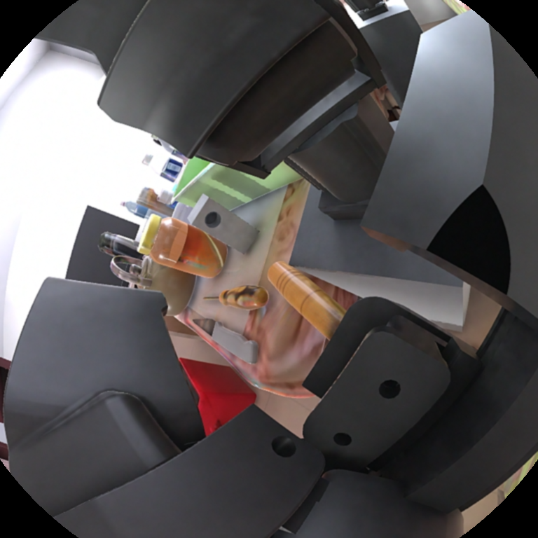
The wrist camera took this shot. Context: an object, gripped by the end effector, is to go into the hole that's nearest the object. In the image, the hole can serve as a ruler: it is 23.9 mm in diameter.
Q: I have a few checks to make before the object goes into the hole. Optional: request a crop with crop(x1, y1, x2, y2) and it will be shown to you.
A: crop(190, 170, 360, 340)
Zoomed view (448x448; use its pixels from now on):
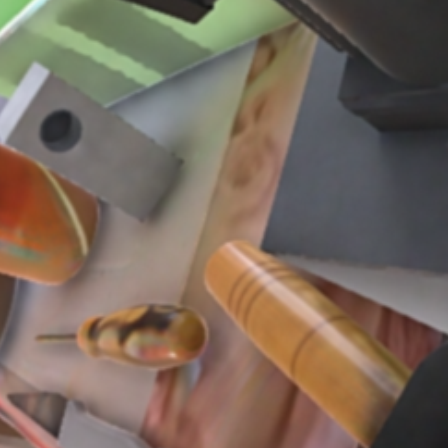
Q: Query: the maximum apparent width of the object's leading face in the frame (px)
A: 64 px
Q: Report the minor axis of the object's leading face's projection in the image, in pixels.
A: 49 px
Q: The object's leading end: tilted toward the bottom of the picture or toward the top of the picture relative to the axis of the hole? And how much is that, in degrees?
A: down, 1°
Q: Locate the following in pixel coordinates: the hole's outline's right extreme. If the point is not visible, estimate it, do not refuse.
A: [82, 127]
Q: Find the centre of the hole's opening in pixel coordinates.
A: [61, 131]
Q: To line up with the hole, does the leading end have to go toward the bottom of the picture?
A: no
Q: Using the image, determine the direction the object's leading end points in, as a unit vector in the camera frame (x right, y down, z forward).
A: [-0.45, -0.42, 0.79]
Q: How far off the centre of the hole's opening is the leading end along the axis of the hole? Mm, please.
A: Unclear at this size: roughly 134 to 168 mm. A closer look would help.
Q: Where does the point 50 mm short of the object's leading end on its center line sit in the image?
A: [323, 350]
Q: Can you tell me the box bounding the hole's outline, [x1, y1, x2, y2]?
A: [39, 109, 82, 152]
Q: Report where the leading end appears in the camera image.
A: [232, 269]
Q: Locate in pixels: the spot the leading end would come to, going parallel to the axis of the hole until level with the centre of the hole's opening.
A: [83, 138]
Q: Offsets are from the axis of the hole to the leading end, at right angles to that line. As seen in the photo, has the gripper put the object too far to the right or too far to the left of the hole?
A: It has put it too far to the right.
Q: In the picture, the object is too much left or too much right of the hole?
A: Too much right
